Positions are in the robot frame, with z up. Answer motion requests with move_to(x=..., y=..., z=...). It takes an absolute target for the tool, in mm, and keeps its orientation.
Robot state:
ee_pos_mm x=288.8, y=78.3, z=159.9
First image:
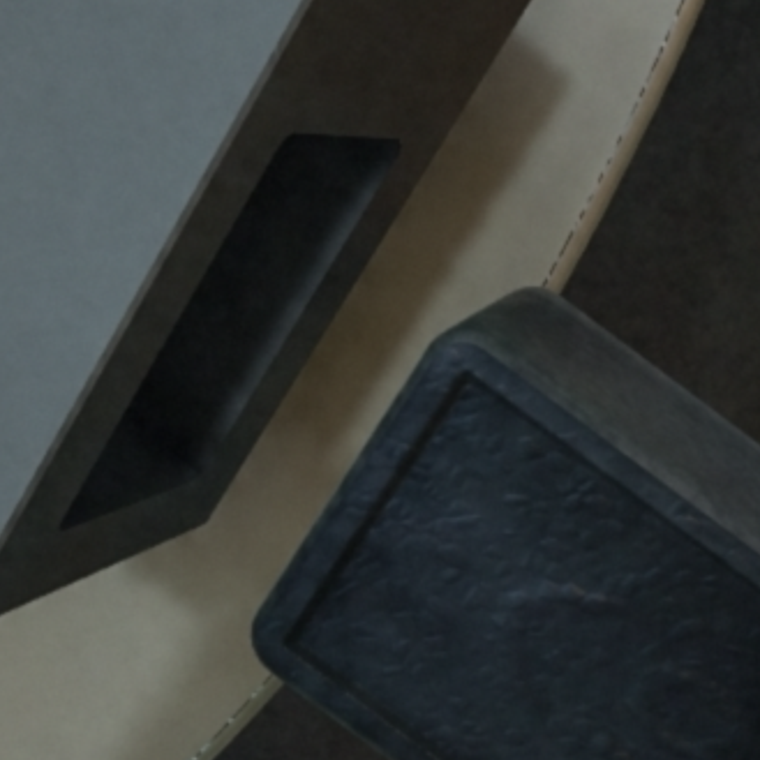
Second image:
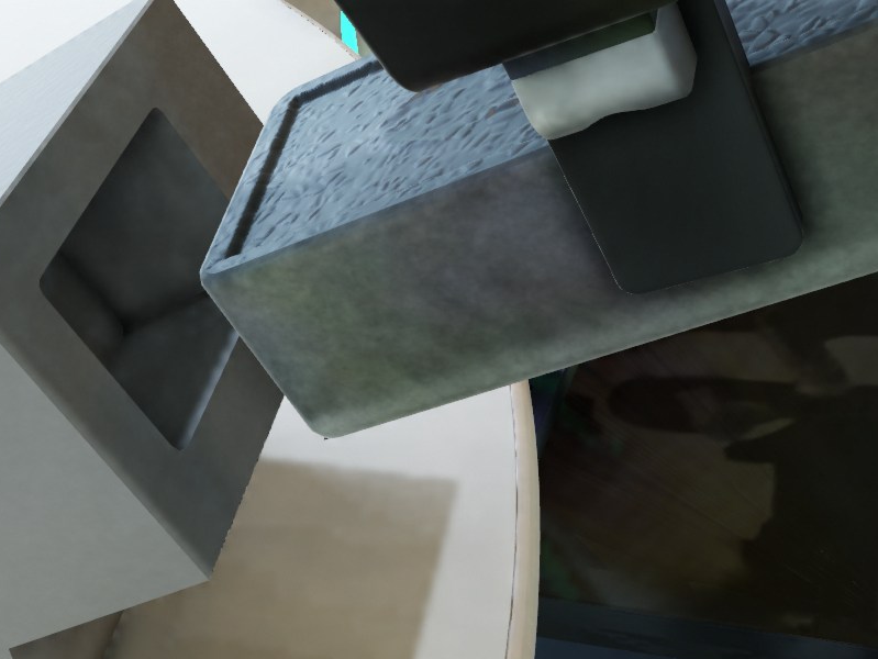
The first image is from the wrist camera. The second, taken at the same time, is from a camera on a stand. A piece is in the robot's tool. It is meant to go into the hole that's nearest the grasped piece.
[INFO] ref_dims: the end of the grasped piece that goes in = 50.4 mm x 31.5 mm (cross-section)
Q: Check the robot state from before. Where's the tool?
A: x=288.8, y=78.3, z=159.9
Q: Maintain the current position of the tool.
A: move_to(x=288.8, y=78.3, z=159.9)
